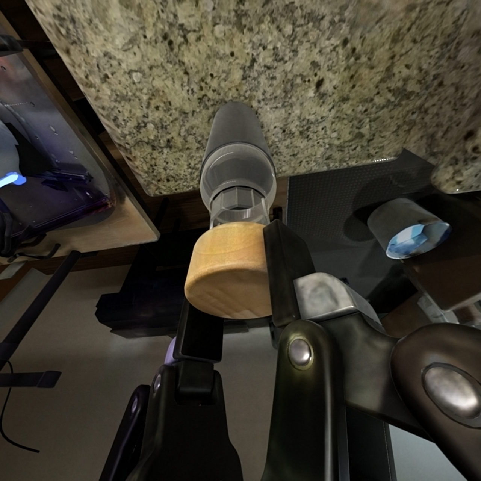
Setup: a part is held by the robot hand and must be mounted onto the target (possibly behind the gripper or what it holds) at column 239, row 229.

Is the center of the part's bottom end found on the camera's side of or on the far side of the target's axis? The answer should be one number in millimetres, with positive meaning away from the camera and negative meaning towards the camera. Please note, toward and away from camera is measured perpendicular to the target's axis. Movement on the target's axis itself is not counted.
-12.0
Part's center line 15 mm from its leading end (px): [241, 282]
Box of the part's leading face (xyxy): [193, 220, 289, 281]
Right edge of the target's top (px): [270, 228]
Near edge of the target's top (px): [238, 204]
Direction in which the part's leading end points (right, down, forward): [0.00, -0.72, 0.69]
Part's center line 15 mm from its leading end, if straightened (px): [242, 282]
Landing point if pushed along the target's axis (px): [239, 216]
